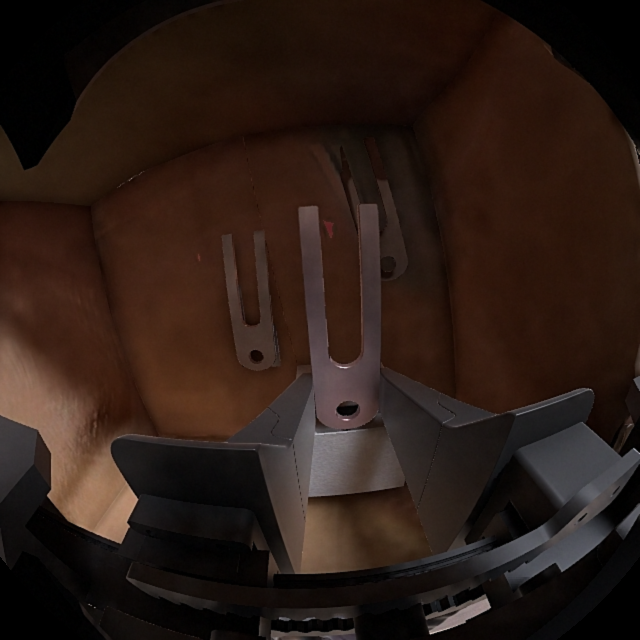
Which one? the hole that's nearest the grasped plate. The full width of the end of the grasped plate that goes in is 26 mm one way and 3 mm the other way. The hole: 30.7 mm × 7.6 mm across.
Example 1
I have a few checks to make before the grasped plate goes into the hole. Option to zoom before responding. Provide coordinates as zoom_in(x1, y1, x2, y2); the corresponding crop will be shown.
zoom_in(190, 180, 500, 490)
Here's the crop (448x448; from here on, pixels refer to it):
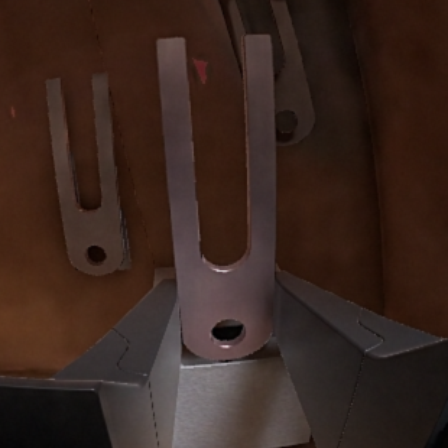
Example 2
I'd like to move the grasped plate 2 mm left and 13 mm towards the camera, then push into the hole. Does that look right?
No. That move goes the wrong way. Shift the grasped plate 2 mm left and 13 mm away from the camera. Then push it straight in.
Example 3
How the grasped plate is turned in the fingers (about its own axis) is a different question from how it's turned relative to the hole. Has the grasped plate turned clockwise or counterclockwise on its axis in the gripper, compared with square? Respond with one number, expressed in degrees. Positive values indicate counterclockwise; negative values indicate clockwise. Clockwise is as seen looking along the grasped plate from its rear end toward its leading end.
0
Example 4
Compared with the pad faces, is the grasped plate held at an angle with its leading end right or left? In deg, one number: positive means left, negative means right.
-1
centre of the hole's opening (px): (220, 334)
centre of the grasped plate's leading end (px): (227, 357)
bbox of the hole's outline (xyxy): [173, 322, 269, 344]
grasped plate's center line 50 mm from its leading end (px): (222, 192)
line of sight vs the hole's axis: 54°
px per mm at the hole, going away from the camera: 1.8
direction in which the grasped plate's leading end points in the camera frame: [0.07, 0.95, 0.29]
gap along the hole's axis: 1 mm
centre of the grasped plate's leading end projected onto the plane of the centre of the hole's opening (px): (228, 359)
